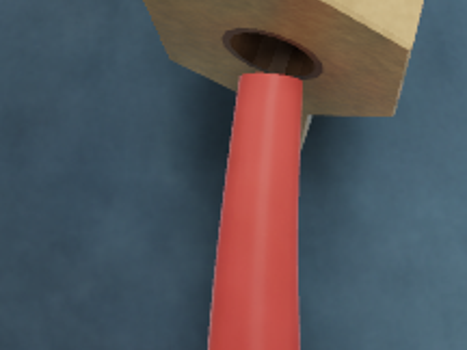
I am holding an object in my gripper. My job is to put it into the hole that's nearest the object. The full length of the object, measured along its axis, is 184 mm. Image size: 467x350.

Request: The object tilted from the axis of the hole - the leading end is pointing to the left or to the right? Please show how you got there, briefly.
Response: Leading end at (271, 79)
30 mm back along its center line: (253, 318)
If it were straight, that would be at (189, 309)
The difference has a component of 66.2 px to the right
At about 8.49 px/mm, that's 66.2 / 8.49 = 7.8 mm
Its back end leans asin(7.8 / 30) = 15° that way, so its leading end points to the left
=> Left

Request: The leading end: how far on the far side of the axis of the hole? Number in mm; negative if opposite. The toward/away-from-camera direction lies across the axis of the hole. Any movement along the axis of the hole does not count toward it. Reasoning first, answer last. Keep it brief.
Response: Leading end at (271, 79), hole at (272, 55)
Gap along the axis ≈ 3.2 mm
Pushed straight in, it lands at (278, 57)
Its miss has a component of 0.0 px further from the camera
Scale that way ≈ 3.4 px/mm
Offset = 0.0 / 3.4 = 0.0 mm
=> 0.0

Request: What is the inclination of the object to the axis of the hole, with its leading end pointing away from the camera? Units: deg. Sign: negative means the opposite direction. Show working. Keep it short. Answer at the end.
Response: If it were straight, the object would be seen about 66° from end-on
It's seen about 79° from end-on
Its back end leans 79 - 66 = 13° further from the camera, so its leading end points nearer to the camera
=> -13
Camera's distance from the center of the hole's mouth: 8.1 cm
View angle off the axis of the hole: 64°
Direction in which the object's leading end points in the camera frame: [0.07, -0.98, 0.17]
